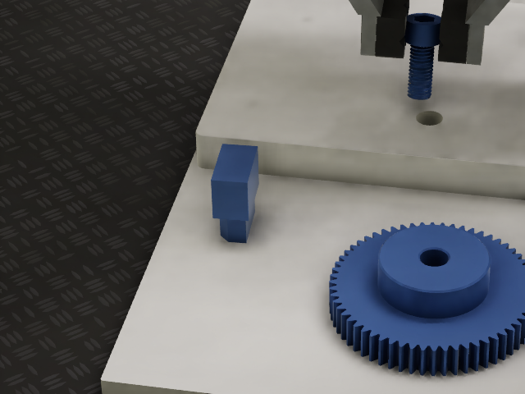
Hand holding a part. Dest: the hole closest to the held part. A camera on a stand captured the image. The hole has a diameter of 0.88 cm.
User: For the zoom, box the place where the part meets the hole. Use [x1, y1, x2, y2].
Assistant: [360, 0, 520, 160]
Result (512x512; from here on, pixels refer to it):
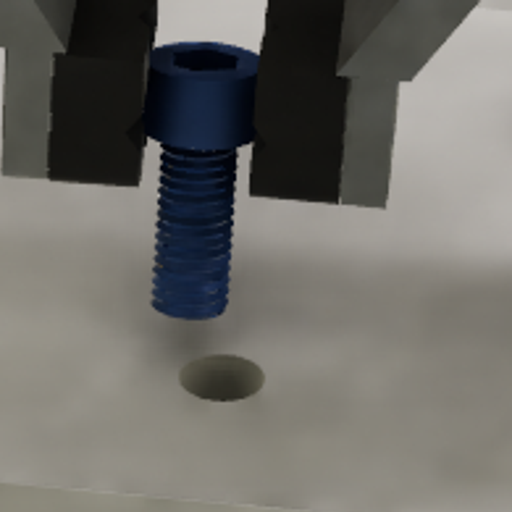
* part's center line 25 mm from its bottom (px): (203, 84)
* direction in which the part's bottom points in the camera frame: [-0.03, 0.91, 0.42]
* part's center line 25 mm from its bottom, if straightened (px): (195, 103)
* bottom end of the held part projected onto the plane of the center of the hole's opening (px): (188, 338)
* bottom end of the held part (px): (189, 307)
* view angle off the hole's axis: 57°
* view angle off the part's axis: 69°
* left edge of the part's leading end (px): (150, 305)
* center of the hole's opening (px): (221, 376)
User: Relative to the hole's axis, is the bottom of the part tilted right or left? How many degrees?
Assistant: left, 2°
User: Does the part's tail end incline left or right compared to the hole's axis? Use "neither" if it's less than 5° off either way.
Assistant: neither
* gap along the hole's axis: 3.9 mm
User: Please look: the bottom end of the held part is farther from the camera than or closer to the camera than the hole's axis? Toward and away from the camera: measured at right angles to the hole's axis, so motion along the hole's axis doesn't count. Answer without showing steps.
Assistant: farther
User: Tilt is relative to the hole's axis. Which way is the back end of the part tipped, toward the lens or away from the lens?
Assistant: Away from the lens
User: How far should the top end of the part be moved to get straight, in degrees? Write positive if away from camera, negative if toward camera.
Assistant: -11°
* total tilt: 11°
